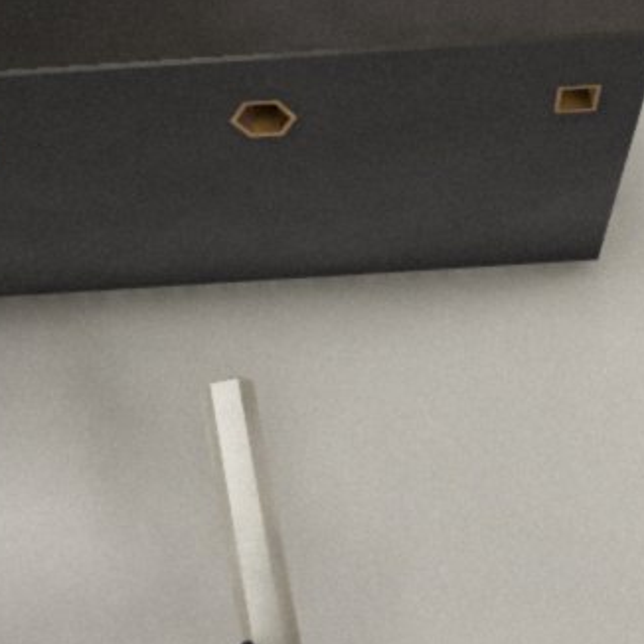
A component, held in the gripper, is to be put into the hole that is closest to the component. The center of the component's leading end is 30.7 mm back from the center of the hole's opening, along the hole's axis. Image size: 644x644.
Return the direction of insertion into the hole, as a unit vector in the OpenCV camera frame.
[-0.05, -0.85, 0.53]
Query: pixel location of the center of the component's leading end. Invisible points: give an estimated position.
[226, 385]
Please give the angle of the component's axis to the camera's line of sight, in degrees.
76
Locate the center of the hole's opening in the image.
[263, 119]
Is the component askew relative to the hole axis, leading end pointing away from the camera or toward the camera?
Toward
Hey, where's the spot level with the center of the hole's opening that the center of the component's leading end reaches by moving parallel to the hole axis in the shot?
[229, 137]
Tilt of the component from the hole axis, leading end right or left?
Left
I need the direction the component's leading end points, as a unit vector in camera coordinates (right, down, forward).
[-0.21, -0.91, 0.37]
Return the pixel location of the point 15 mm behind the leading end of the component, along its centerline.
[252, 534]
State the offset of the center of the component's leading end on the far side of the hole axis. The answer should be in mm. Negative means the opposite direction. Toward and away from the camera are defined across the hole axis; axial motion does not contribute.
4
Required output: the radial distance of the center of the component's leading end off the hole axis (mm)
5
